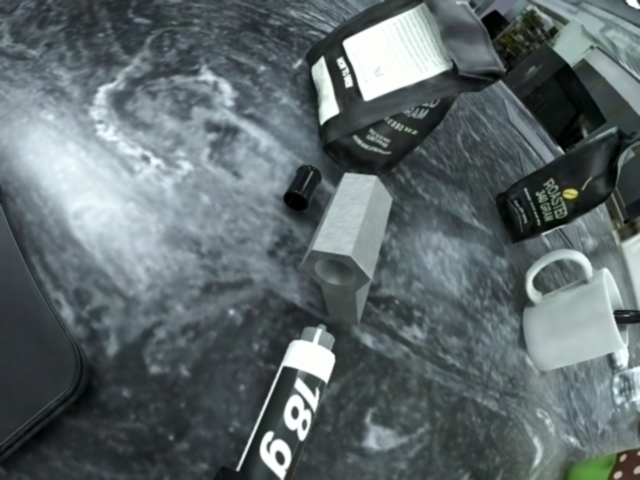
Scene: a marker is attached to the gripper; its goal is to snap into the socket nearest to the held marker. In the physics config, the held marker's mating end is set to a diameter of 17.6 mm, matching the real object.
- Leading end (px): (322, 324)
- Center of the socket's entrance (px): (334, 272)
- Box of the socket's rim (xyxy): [314, 259, 355, 285]
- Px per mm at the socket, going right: 2.3
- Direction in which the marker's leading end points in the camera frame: [0.32, -0.73, 0.60]
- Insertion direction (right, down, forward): [0.31, -0.74, 0.60]
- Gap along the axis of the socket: 26.5 mm
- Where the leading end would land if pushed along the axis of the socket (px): (342, 269)

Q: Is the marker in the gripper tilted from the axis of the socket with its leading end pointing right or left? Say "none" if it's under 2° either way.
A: none

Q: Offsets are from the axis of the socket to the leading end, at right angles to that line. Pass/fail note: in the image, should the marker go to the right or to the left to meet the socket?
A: To the left

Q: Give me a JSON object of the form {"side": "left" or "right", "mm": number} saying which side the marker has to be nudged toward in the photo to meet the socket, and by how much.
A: {"side": "left", "mm": 2.5}

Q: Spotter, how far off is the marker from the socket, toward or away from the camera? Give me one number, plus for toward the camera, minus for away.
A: +4.2 mm

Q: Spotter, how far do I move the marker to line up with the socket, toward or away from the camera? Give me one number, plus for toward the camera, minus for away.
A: -4.2 mm
